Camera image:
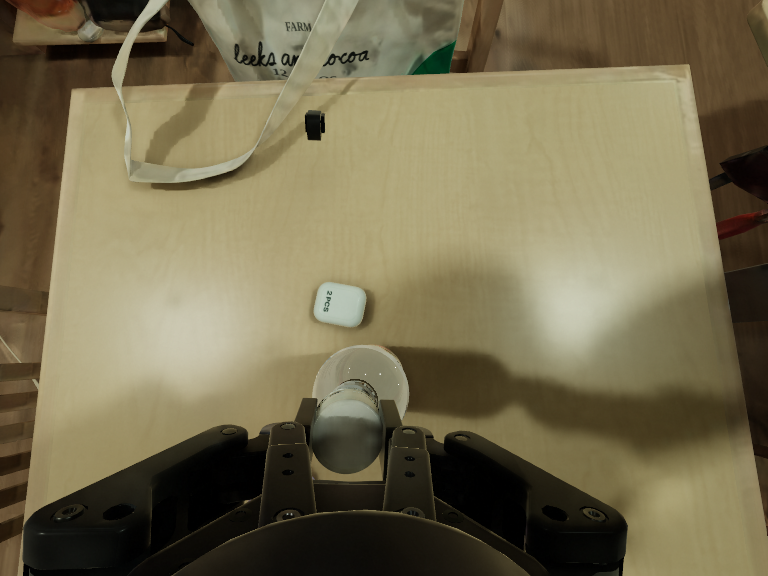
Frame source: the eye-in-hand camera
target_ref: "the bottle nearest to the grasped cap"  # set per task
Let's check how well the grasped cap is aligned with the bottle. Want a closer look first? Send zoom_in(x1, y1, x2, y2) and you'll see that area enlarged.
zoom_in(300, 340, 420, 460)
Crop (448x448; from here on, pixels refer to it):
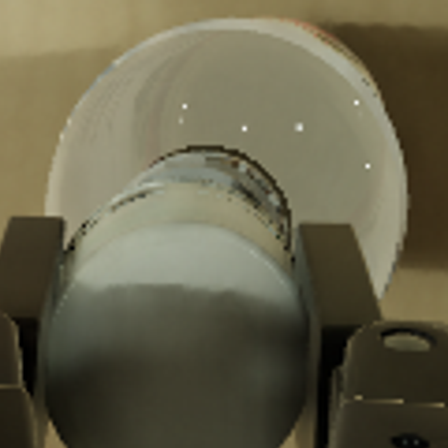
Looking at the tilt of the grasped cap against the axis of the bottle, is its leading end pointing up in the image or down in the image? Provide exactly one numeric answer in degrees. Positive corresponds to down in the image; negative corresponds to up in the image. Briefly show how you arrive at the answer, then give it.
Leading end at [177, 304]
20 mm back along its center line: [177, 352]
If it were straight, that would be at [156, 340]
The difference has a component of 12.9 px down in the image
At about 9.16 px/mm, that's 12.9 / 9.16 = 1.4 mm
Its tail end leans asin(1.4 / 20) = 4° that way, so its leading end points up in the image
Final answer: -4
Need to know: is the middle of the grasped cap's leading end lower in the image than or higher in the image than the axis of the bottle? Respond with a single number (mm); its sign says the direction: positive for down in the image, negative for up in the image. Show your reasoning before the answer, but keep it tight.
Leading end at [177, 304], bottle at [189, 258]
Gap along the axis ≈ 13.7 mm
Pushed straight on, it lands at [189, 283]
Its miss has a component of 24.6 px down in the image
Scale that way ≈ 7.49 px/mm
Offset = 24.6 / 7.49 = 3.3 mm
Final answer: 3.3
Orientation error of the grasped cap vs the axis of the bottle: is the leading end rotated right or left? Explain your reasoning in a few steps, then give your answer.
Leading end at [177, 304]
20 mm back along its center line: [177, 352]
If it were straight, that would be at [156, 340]
The difference has a component of 21.6 px right
At about 8.72 px/mm, that's 21.6 / 8.72 = 2.5 mm
Its tail end leans asin(2.5 / 20) = 7° that way, so its leading end points left
Final answer: Left
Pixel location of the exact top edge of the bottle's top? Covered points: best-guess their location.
[190, 165]
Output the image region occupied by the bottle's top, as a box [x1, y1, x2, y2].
[99, 165, 280, 353]
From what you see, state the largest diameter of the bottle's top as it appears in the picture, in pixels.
188 px
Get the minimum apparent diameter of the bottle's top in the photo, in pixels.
179 px
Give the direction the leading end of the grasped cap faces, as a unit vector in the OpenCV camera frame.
[-0.10, 0.08, 0.99]
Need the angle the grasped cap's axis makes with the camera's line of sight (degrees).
15 degrees
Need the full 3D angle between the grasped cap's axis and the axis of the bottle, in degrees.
8 degrees
